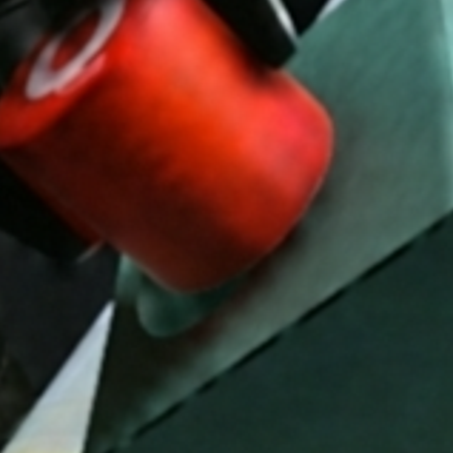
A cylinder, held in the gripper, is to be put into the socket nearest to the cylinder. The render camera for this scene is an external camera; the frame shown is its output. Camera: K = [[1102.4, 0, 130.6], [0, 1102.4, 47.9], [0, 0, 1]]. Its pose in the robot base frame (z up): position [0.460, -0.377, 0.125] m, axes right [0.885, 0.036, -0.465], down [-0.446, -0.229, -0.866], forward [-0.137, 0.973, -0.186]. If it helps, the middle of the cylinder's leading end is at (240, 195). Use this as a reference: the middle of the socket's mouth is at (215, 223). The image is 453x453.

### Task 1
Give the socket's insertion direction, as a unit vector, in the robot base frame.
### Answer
[0.41, 0.14, -0.90]

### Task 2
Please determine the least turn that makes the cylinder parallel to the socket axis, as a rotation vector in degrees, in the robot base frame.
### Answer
[-2, -7, -2]

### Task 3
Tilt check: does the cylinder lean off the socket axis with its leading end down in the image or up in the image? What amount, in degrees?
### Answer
6° down

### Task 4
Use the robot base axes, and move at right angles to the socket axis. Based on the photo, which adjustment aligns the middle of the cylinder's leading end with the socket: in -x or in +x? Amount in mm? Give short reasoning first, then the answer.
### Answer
Move down in the image ≈ 4.7 mm, along [-0.86, -0.28, -0.43]
Move away from the camera ≈ 7.0 mm, along [-0.31, 0.95, 0.01]
x: 4.7 × -0.86 + 7.0 × -0.31 = -6.2 mm
Answer: 6.2 mm -x

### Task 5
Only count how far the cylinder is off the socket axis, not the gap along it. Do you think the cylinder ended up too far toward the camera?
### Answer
Yes

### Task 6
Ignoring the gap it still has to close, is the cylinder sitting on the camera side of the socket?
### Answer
Yes

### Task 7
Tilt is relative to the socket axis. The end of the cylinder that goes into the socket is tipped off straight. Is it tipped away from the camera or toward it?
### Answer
away

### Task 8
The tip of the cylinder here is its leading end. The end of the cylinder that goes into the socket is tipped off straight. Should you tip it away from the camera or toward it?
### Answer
toward
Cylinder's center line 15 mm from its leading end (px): (157, 120)
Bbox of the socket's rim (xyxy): [138, 118, 300, 335]
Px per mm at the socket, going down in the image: 7.7
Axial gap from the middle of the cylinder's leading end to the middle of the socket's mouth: 2.2 mm
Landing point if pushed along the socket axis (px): (254, 205)
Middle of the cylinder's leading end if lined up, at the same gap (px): (202, 214)
